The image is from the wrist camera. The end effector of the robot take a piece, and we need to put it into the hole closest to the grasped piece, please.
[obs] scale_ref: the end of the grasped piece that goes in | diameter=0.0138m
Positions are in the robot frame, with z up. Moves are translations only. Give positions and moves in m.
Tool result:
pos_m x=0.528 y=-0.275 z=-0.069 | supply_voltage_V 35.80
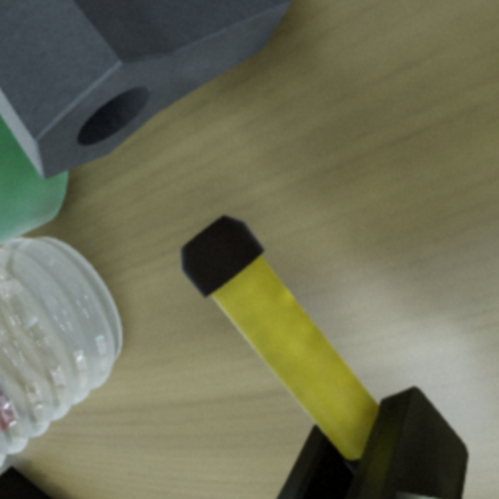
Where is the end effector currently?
x=0.528 y=-0.275 z=-0.069
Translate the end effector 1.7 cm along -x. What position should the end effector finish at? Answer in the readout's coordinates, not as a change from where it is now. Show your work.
Now at x=0.528 y=-0.275 z=-0.069
Move by x=-0.017 y=0.000 z=0.000
x: 0.528 - 0.017 = 0.511
y: -0.275 + 0.000 = -0.275
z: -0.069 + 0.000 = -0.069
Final answer: x=0.511 y=-0.275 z=-0.069
